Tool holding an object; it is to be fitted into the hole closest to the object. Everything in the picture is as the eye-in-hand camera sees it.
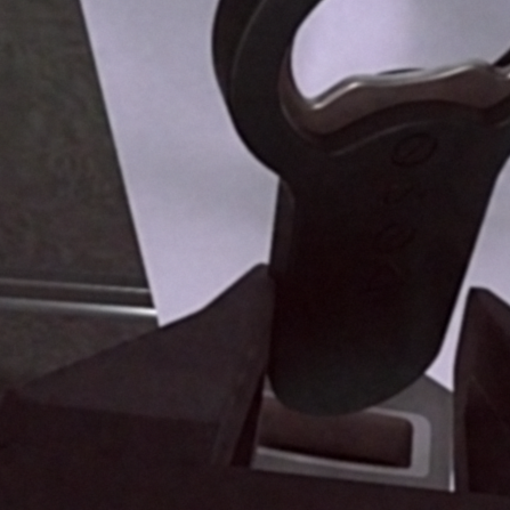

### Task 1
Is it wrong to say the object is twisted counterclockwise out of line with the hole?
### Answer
No

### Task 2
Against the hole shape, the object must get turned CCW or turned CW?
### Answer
CW

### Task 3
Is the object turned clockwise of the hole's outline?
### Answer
No.

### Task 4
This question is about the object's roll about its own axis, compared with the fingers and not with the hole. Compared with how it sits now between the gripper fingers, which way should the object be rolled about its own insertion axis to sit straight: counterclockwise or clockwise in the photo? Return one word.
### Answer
clockwise

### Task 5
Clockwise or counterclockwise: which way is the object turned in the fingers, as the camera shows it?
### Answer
counterclockwise

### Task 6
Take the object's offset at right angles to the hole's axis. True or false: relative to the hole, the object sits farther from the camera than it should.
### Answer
False
